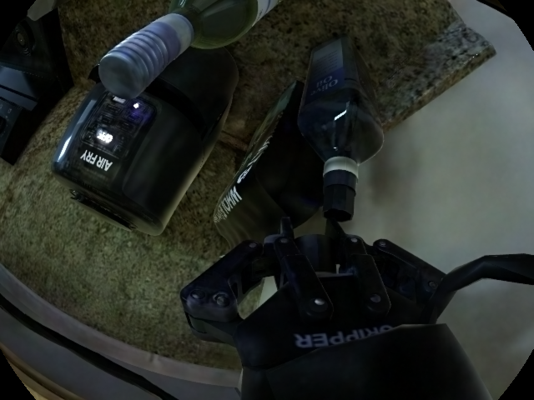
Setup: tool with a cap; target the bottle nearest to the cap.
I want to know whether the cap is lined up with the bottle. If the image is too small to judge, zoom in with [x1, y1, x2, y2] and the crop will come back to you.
[260, 160, 380, 280]
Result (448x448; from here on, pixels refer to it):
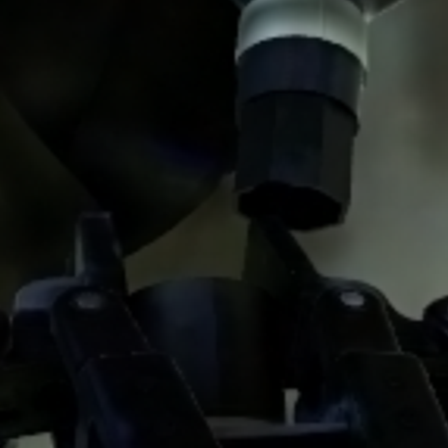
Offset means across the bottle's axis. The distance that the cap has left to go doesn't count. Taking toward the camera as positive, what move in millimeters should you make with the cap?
-5.8 mm
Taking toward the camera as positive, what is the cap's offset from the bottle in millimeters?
5.8 mm
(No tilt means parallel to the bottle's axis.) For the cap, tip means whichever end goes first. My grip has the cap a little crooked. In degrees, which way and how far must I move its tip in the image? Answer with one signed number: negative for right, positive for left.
-12°
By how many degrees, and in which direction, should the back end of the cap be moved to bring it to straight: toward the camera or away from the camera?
7°, away from the camera
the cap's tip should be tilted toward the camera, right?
yes
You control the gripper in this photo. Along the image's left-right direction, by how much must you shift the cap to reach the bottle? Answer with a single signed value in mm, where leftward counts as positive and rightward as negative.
-16.8 mm
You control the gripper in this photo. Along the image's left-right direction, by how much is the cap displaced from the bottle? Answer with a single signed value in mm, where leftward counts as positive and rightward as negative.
+16.8 mm
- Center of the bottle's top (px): [289, 208]
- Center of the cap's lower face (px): [194, 312]
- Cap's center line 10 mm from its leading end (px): [196, 359]
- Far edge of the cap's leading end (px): [195, 342]
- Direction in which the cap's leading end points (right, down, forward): [0.04, -0.81, 0.59]
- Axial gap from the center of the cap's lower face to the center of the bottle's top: 27.2 mm
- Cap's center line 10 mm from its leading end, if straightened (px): [185, 361]
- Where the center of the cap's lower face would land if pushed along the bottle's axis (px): [212, 188]
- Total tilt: 14°
